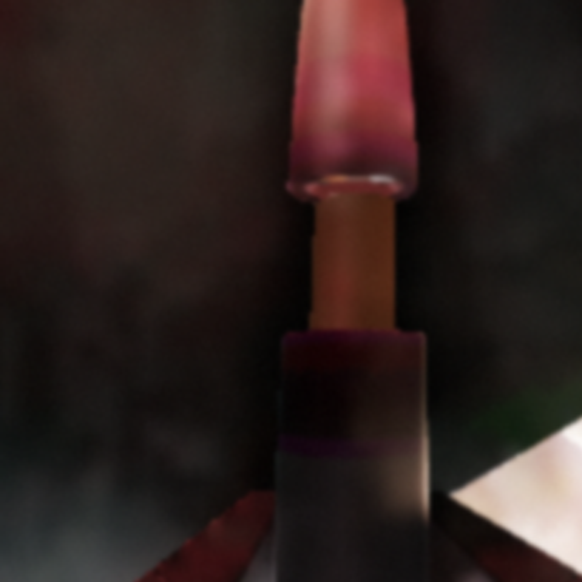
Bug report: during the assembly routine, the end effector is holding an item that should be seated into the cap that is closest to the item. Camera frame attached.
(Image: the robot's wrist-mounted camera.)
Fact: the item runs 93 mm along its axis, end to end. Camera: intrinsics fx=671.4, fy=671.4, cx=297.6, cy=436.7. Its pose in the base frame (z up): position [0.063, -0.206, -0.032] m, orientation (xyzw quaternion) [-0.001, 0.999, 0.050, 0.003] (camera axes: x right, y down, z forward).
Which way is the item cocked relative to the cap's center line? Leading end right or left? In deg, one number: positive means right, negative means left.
0.2
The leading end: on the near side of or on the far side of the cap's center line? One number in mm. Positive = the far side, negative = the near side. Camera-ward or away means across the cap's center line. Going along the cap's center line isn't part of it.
-2
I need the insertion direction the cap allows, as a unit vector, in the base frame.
[0.00, -1.00, 0.00]
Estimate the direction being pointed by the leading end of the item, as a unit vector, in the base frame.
[0.00, -1.00, -0.02]
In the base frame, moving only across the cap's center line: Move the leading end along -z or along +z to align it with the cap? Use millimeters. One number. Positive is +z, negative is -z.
-2
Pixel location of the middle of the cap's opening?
(352, 192)
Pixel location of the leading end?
(354, 201)
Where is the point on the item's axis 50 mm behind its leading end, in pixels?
(350, 538)
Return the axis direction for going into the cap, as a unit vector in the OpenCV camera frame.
[0.00, -1.00, -0.10]
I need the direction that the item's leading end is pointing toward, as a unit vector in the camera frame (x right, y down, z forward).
[0.01, -1.00, -0.08]
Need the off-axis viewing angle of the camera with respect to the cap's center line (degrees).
75.6°
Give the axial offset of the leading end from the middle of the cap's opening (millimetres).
2 mm
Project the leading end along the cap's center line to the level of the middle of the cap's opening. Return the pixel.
(354, 188)
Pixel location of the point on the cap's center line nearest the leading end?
(352, 204)
